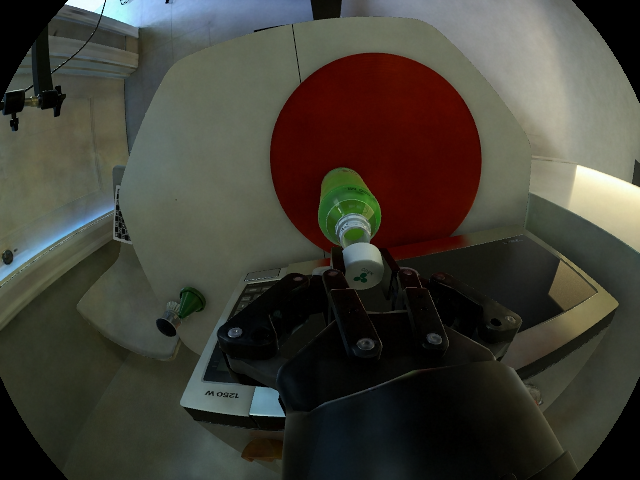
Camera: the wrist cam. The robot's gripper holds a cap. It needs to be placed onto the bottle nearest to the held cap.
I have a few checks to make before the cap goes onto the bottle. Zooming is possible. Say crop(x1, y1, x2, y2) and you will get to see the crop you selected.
crop(320, 210, 420, 310)
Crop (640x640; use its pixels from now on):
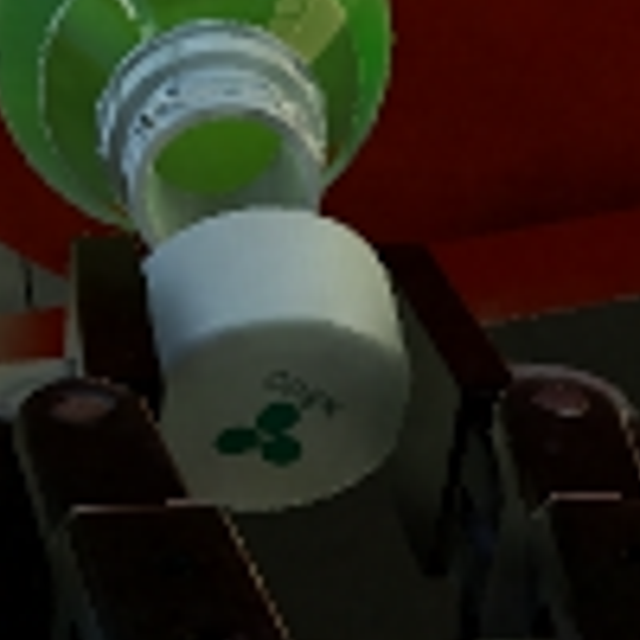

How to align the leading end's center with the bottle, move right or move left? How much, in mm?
0 mm

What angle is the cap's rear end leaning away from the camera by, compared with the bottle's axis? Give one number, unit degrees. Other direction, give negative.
14

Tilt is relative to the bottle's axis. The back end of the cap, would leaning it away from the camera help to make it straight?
No

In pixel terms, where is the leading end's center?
(255, 307)

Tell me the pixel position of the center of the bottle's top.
(226, 193)

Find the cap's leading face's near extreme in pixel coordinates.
(230, 206)

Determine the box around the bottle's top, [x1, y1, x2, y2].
[131, 104, 322, 278]

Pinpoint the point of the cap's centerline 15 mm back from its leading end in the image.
(270, 406)

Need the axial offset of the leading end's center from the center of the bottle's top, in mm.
30 mm
